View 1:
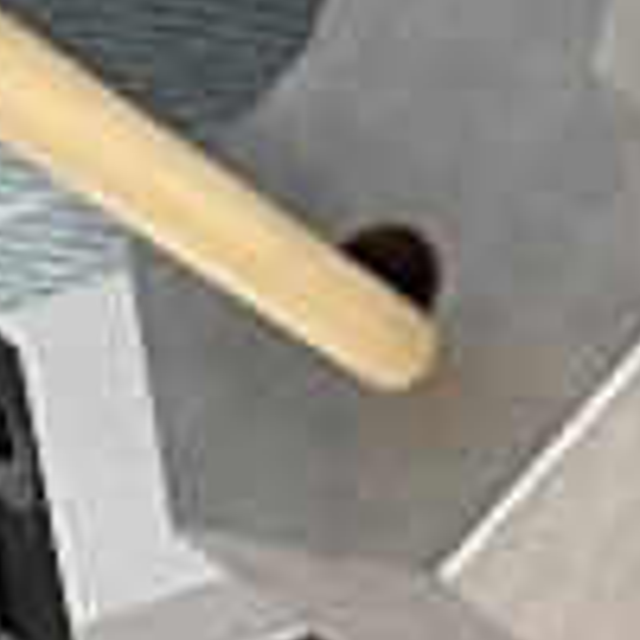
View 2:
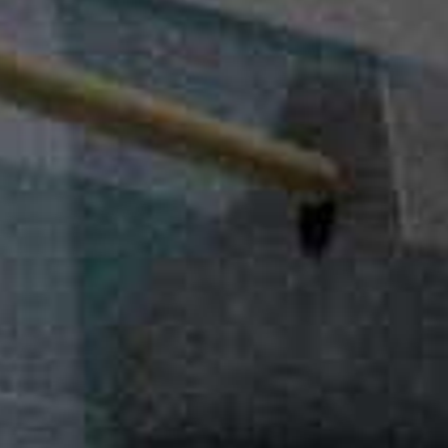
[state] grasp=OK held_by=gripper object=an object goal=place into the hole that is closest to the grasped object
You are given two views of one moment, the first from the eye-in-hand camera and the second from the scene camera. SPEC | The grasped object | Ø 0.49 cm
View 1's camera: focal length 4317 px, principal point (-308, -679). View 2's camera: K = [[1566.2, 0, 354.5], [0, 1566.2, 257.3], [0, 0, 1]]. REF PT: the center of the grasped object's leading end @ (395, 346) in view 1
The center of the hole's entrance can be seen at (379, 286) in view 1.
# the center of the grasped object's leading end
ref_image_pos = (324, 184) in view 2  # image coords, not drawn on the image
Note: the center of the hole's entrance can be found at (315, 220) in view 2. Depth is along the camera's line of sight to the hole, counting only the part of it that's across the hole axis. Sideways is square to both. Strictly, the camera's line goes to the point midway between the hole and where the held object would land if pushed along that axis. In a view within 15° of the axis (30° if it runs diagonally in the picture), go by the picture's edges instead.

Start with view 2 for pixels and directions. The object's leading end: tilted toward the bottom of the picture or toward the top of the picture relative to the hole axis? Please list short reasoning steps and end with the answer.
Leading end at (324, 184)
30 mm back along its center line: (52, 90)
If it were straight, that would be at (36, 151)
The difference has a component of 62.7 px toward the top of the picture
At about 11.11 px/mm, that's 62.7 / 11.11 = 5.6 mm
Its rear end leans asin(5.6 / 30) = 11° that way, so its leading end points toward the bottom of the picture
=> down

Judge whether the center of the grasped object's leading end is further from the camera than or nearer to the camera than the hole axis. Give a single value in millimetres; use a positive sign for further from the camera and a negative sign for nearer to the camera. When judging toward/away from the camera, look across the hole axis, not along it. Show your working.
View 2: leading end at (324, 184), hole at (315, 220)
View 1: leading end at (395, 346), hole at (379, 286)
Let g be the gap along the axis, d the offset away from view 2's camera, and s the offset downward in view 2
s ≈ -3.7 mm
In view 2 it looks -0.6 mm out along the axis: 0.88 g + 0.48 d + 0.01 s = -0.6
In view 1 it looks 1.9 mm across the axis (down is positive): -1.0 d = 1.9
Solving: g = 0.4 mm, d = -1.9 mm
=> -1.9

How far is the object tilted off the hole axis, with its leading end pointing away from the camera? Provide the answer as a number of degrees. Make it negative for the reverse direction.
2
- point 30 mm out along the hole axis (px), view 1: (97, 48)
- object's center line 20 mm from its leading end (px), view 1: (248, 246)
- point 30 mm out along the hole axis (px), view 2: (30, 192)
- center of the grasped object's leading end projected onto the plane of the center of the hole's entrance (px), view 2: (328, 184)
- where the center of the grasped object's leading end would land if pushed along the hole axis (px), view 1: (399, 350)
